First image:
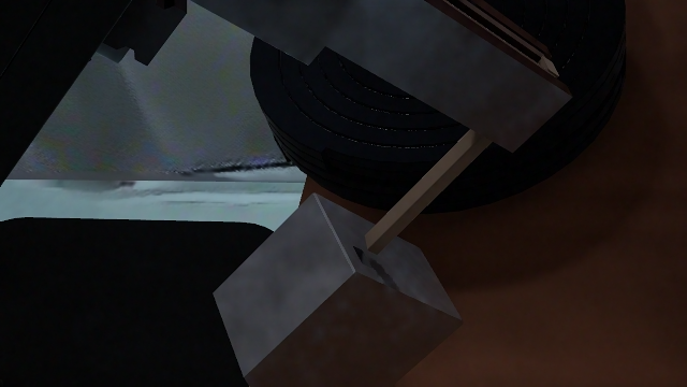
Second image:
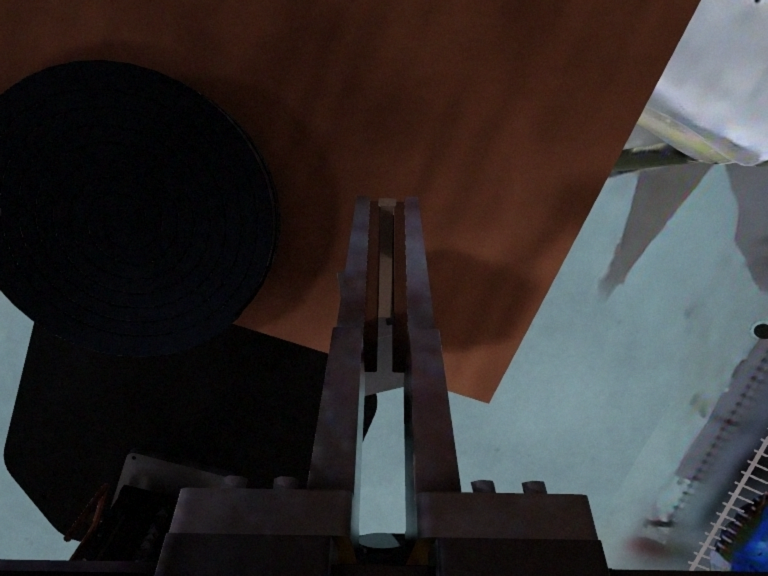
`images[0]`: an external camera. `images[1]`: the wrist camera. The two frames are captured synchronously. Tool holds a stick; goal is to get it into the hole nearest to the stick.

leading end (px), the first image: [371, 245]
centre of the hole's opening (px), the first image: [362, 257]
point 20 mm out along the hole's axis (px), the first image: [427, 196]
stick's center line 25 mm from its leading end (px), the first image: [444, 171]
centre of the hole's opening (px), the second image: [393, 320]
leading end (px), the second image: [384, 314]
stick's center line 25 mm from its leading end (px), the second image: [385, 272]
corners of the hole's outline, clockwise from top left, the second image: [385, 318], [399, 315], [401, 322], [387, 325]
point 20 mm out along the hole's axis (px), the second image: [386, 283]
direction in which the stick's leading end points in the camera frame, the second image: [-0.01, 0.60, 0.80]
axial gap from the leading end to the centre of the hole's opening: 2.2 mm
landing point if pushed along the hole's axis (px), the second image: [385, 317]
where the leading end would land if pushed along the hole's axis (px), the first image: [364, 251]
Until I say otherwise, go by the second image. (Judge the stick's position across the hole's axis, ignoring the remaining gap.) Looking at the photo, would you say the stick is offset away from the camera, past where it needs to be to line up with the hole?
Yes
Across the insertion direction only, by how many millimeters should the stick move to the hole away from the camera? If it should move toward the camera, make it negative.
-2.2 mm
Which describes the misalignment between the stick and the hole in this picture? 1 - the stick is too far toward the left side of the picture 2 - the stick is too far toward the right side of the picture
1
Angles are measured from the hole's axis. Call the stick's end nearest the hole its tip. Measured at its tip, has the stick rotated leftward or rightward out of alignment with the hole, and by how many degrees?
Leftward, 7°
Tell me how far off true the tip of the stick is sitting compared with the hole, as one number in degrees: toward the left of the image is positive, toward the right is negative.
7°
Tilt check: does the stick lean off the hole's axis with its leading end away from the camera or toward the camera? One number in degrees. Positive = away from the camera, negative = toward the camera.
9
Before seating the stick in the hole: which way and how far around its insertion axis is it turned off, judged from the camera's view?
clockwise 13°
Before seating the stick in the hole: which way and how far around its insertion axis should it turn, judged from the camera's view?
counterclockwise 13°
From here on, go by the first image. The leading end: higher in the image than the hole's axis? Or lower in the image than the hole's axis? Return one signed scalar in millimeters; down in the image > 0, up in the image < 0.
-0.6
